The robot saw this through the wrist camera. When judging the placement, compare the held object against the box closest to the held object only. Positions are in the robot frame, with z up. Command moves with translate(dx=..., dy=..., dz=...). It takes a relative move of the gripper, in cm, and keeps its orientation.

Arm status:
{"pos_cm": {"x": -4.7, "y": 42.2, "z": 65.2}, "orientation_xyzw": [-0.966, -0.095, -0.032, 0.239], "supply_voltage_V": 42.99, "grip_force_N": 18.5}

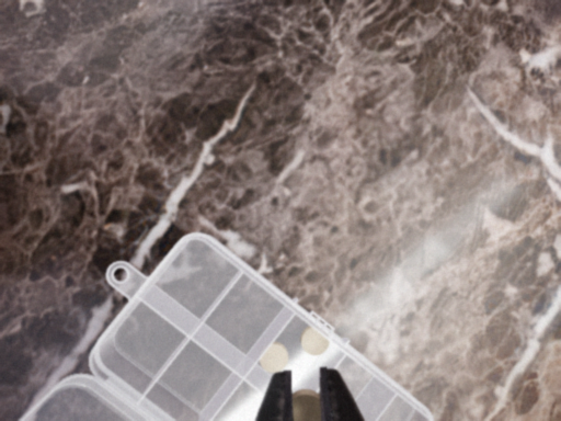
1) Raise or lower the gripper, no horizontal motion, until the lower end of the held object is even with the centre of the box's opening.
translate(dx=0.0, dy=0.0, dz=-2.5)

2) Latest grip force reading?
18.5 N
